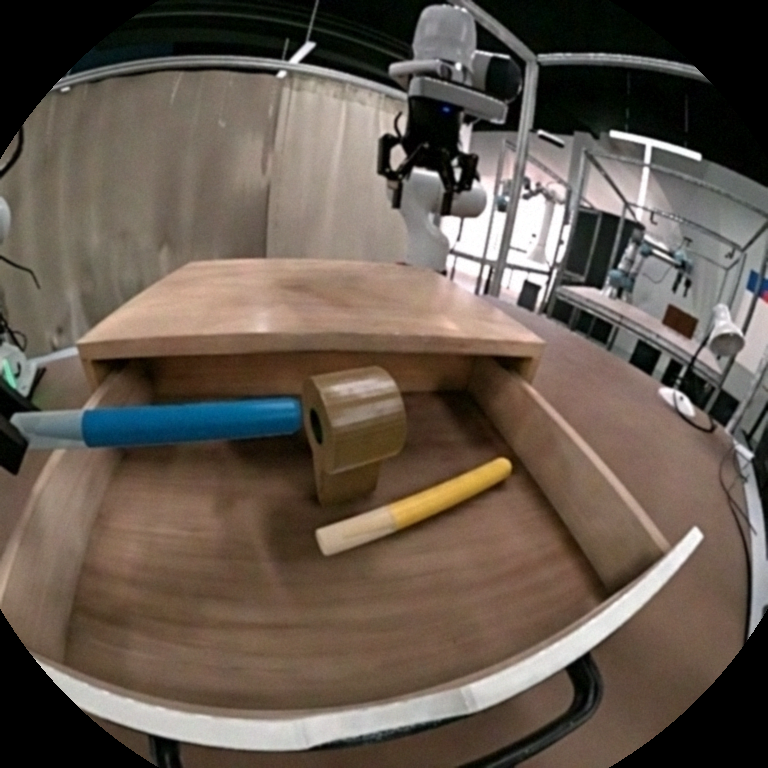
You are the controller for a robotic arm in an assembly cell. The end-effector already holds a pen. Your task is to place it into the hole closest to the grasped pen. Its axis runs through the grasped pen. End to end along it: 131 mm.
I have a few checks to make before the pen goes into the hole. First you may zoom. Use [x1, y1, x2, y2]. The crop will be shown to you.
[170, 330, 370, 530]
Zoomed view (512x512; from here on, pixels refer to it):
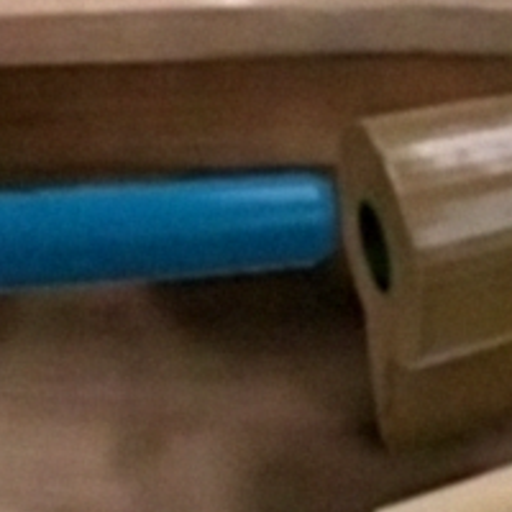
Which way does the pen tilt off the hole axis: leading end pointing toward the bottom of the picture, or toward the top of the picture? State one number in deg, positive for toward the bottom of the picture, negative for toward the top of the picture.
+6
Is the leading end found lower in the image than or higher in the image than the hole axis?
Higher
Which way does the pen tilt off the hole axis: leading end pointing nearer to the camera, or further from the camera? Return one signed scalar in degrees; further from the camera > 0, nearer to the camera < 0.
+5
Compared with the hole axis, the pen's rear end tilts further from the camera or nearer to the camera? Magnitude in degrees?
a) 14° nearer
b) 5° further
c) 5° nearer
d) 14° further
c
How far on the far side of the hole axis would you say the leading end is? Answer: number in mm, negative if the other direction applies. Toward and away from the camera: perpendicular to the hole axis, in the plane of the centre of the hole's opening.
-11
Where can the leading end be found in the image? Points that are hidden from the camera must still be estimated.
(329, 216)
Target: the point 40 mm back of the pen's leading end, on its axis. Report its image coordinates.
(89, 234)
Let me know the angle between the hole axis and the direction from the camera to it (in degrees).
75°
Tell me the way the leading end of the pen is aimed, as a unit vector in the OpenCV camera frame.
[0.84, -0.04, 0.54]
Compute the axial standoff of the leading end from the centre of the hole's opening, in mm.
9 mm
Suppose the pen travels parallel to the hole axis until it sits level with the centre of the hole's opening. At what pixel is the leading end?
(380, 205)
